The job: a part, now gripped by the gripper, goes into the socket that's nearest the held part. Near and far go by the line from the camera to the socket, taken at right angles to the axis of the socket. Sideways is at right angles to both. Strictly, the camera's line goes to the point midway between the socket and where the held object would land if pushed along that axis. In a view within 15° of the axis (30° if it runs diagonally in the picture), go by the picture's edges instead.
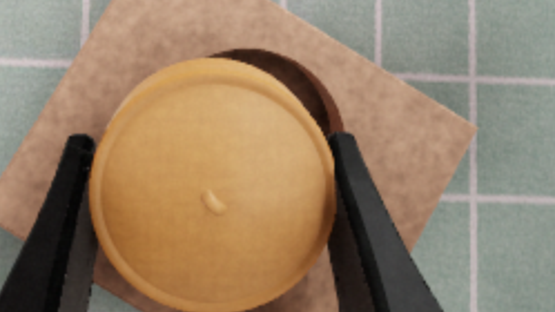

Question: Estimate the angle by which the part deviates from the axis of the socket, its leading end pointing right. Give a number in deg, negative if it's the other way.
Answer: 6
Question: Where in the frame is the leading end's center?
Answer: [210, 166]
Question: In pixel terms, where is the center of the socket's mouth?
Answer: [247, 149]
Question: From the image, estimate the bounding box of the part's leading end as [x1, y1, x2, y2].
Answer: [102, 58, 319, 270]
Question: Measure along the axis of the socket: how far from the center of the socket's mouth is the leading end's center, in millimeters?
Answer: 14.6 mm
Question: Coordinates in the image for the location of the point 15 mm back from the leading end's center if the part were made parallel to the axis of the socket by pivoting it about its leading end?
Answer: [216, 183]
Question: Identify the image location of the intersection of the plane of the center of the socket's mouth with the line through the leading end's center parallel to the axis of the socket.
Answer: [206, 152]
